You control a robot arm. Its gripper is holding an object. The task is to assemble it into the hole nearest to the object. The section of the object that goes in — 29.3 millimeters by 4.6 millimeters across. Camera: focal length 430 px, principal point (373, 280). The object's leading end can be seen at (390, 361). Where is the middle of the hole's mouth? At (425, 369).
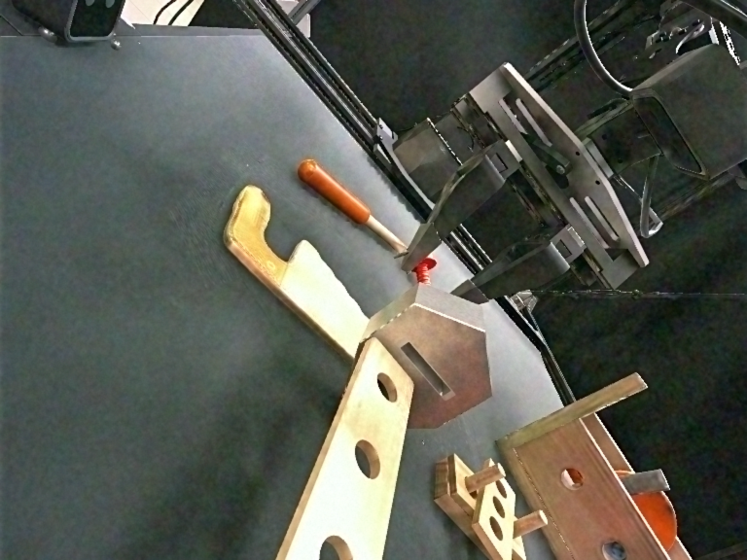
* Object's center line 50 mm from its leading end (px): (367, 443)
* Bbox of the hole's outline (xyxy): [399, 341, 451, 396]
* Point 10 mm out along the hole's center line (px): (424, 381)
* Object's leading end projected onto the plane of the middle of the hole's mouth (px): (391, 358)

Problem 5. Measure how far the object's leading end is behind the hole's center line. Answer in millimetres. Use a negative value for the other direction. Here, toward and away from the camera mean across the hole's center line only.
-1.4

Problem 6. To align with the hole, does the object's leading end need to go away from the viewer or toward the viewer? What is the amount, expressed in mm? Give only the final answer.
Away, 1.4 mm

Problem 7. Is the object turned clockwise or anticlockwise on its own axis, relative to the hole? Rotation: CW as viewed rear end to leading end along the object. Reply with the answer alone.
Clockwise

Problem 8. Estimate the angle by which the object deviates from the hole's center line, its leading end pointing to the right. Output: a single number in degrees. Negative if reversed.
0

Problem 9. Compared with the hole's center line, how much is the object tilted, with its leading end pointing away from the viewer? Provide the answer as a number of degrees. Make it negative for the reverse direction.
-3

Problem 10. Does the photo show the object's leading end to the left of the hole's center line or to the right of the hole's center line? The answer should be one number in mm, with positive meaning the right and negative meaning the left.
-15.8
